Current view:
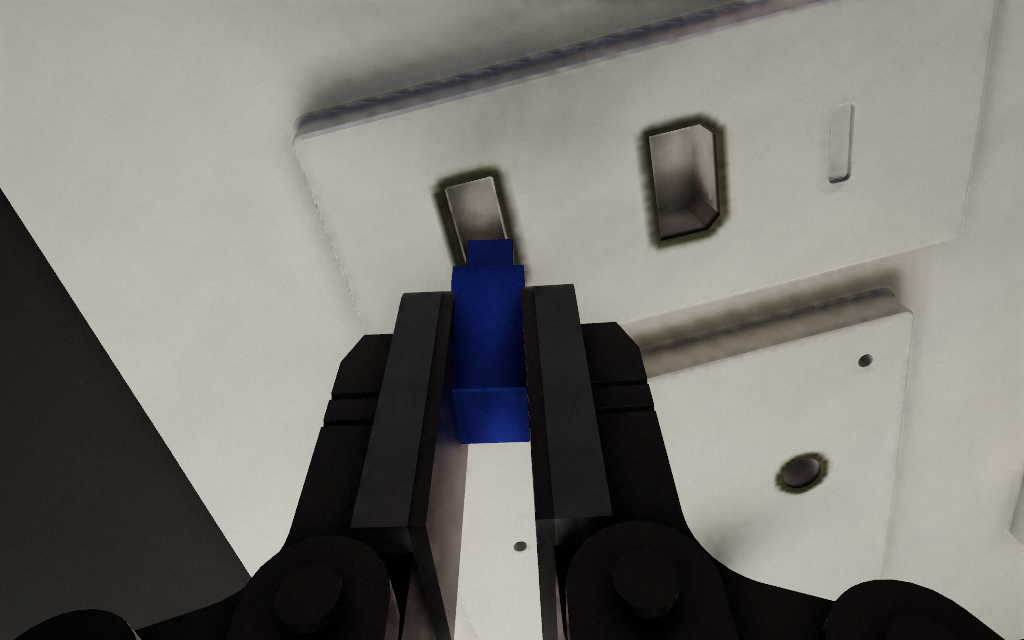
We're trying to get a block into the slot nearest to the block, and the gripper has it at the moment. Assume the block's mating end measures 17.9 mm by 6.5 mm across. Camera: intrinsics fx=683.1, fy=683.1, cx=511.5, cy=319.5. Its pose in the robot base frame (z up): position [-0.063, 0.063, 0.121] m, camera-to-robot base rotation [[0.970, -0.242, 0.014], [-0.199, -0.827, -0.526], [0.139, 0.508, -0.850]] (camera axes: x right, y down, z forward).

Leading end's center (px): [495, 289]
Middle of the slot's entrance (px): [482, 235]
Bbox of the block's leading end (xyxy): [467, 237, 519, 336]
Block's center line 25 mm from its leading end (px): [492, 410]
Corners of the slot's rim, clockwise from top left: [444, 189], [494, 177], [517, 277], [471, 289]
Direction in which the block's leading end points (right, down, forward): [-0.01, -0.62, 0.79]
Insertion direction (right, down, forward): [-0.14, -0.51, 0.85]
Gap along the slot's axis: 20 mm
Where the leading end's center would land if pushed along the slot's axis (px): [481, 235]
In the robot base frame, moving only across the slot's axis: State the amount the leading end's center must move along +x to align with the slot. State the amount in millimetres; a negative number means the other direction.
0
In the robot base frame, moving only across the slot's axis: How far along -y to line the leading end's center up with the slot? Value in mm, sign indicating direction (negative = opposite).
0
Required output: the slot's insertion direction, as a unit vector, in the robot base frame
[0.00, 0.00, -1.00]
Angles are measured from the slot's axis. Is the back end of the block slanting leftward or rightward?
It slants leftward.
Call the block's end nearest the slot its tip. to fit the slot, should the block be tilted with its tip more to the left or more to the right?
left
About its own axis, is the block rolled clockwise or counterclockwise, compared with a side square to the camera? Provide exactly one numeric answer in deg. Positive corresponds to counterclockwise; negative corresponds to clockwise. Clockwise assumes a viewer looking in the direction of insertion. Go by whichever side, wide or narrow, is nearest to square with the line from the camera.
+6
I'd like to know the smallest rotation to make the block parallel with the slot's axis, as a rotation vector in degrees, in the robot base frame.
[-6, 9, 0]
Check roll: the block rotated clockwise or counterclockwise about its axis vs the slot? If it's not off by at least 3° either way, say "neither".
Clockwise
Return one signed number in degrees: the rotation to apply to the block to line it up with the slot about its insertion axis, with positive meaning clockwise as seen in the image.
-8
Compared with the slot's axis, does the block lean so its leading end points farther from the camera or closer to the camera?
Closer
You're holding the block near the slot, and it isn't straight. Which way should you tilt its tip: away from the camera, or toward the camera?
away
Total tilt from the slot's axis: 11°
